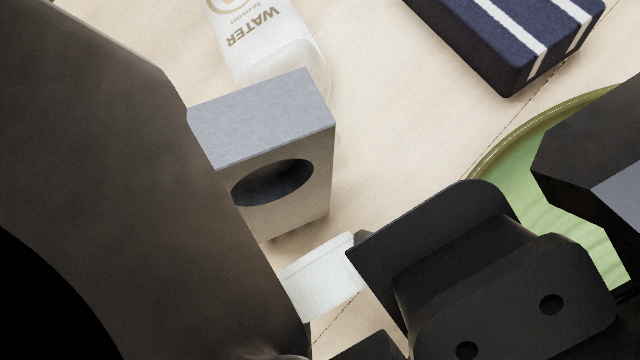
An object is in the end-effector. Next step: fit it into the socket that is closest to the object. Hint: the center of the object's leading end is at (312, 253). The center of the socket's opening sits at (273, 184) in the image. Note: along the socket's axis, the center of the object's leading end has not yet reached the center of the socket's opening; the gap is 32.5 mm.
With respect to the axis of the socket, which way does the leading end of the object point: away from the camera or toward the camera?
Toward

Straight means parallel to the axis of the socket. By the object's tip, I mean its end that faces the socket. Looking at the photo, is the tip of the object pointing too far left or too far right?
It's pointing too far left.

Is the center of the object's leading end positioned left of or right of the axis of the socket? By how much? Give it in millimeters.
3.4 mm right

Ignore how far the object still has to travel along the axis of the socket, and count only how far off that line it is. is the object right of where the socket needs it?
yes
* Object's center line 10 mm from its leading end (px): (326, 277)
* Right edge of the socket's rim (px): (313, 167)
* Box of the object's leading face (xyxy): [274, 230, 349, 276]
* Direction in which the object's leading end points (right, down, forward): [-0.52, -0.82, 0.23]
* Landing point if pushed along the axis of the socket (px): (280, 180)
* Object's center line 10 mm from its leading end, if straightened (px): (323, 279)
